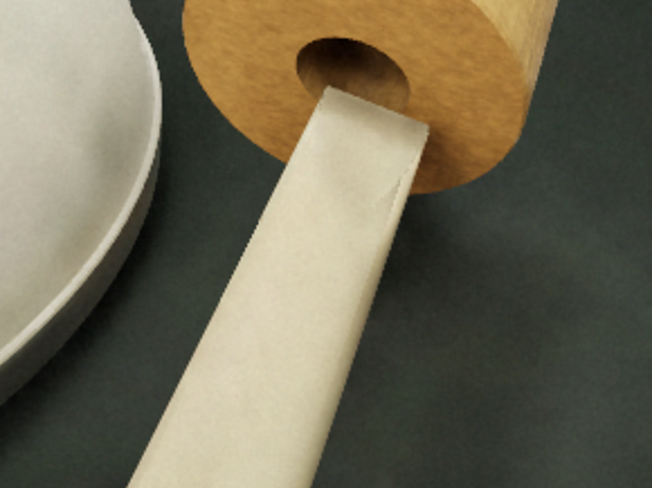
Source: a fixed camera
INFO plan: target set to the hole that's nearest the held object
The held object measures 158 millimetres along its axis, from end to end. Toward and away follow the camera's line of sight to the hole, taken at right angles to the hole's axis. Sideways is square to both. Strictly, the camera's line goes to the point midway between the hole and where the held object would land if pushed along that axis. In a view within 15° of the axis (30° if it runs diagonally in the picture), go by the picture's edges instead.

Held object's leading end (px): (376, 113)
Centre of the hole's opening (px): (353, 79)
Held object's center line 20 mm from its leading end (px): (331, 222)
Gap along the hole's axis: 0.0011 m
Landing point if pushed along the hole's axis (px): (379, 106)
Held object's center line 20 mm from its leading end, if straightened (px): (313, 250)
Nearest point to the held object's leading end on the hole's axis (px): (349, 85)
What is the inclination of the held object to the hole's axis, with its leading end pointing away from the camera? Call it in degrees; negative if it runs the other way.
14
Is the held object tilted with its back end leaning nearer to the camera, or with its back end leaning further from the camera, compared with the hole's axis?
Nearer
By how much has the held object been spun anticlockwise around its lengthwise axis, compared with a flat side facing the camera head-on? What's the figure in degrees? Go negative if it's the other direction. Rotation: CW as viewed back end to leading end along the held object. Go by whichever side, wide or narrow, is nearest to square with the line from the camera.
-1
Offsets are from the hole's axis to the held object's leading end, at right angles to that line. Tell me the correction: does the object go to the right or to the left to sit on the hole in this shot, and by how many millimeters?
To the left, 4.2 millimeters
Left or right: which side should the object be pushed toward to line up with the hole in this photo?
left
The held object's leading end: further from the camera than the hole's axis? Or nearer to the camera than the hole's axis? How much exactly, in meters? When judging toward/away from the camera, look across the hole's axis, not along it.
0.0025 m further
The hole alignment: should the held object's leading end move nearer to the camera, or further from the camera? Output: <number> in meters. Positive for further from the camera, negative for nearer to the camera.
-0.0025
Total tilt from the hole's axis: 14°
